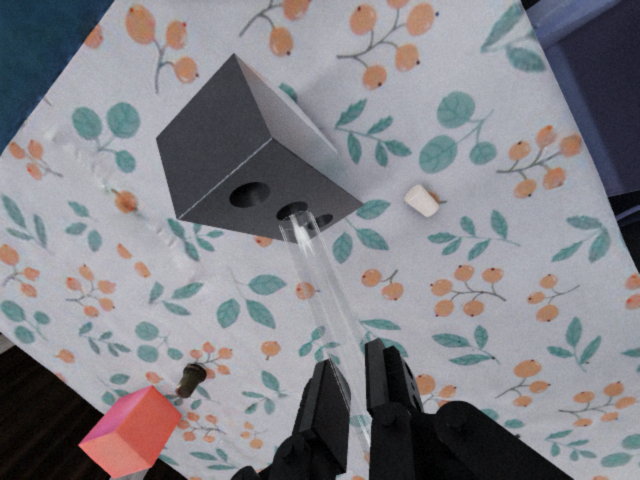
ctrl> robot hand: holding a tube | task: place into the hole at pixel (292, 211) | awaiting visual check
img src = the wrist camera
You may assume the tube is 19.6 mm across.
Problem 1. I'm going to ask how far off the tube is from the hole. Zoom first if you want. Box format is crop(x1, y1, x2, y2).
crop(190, 150, 430, 390)
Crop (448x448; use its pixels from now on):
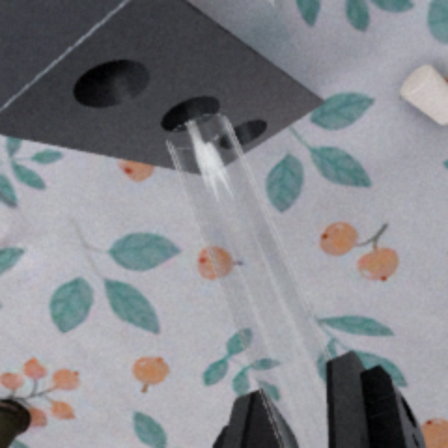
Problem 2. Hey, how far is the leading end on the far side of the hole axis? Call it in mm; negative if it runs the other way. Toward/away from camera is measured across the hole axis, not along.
-13.7
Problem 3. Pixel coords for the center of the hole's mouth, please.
(190, 114)
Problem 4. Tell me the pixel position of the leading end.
(198, 132)
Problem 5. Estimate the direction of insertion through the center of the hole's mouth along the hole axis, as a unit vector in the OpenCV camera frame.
[-0.39, -0.86, 0.33]
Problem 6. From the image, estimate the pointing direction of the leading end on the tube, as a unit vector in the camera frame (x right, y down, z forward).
[-0.37, -0.87, 0.33]
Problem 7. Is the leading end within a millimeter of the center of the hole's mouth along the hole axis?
No
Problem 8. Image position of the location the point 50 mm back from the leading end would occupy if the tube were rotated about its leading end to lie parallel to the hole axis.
(266, 290)
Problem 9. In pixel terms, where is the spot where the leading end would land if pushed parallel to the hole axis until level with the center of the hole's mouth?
(182, 96)
